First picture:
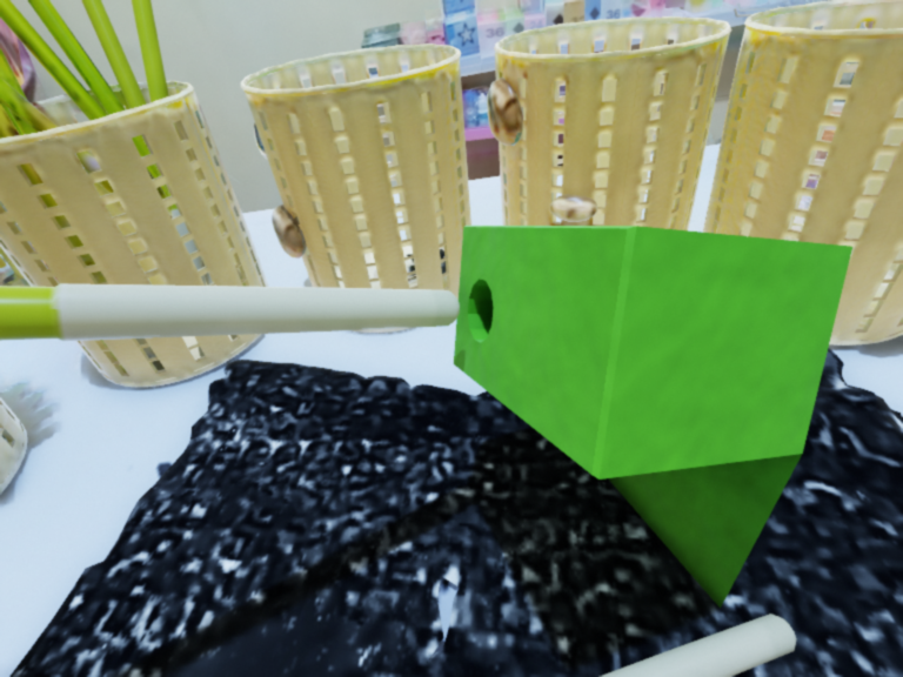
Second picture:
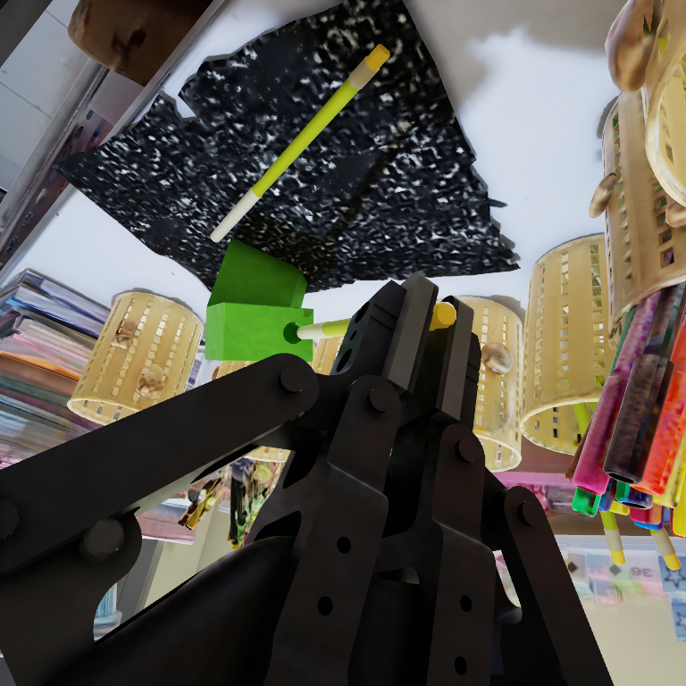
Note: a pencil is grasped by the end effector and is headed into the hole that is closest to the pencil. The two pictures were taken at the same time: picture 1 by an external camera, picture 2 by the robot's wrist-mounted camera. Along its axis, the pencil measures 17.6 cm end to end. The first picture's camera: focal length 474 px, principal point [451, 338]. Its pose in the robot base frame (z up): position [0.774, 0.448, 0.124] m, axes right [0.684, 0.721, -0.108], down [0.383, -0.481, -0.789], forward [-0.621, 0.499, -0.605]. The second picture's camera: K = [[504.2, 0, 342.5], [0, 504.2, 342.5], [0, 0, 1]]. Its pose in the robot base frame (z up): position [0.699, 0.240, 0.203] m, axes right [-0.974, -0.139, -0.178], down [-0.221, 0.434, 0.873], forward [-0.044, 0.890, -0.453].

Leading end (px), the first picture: [452, 308]
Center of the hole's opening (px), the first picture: [479, 310]
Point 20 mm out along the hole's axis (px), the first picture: [381, 309]
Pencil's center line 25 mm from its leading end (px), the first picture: [335, 309]
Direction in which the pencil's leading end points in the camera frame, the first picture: [0.84, -0.04, 0.54]
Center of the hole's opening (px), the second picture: [293, 333]
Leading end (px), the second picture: [302, 332]
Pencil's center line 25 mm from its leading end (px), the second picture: [311, 331]
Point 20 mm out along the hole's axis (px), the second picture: [307, 332]
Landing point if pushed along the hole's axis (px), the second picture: [299, 333]
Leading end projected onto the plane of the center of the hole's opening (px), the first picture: [472, 308]

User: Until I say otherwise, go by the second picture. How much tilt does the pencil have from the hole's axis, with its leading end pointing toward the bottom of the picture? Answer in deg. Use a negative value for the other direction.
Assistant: 0.8

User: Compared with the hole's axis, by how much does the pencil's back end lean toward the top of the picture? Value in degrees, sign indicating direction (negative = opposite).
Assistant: 0.8

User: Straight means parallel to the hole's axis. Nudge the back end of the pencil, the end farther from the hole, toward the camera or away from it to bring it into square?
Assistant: Away from it

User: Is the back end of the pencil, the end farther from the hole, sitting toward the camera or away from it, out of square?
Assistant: Toward the camera

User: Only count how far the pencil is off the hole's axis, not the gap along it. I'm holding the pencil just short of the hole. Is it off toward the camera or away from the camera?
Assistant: It's off away from the camera.

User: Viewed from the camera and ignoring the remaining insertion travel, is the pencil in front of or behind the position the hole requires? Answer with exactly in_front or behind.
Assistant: behind

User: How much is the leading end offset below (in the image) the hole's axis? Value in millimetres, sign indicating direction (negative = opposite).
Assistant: 0

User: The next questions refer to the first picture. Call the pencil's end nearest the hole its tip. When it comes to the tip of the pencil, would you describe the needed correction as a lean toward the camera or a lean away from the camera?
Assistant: Toward

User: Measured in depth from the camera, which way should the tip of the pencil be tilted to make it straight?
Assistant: Toward the camera
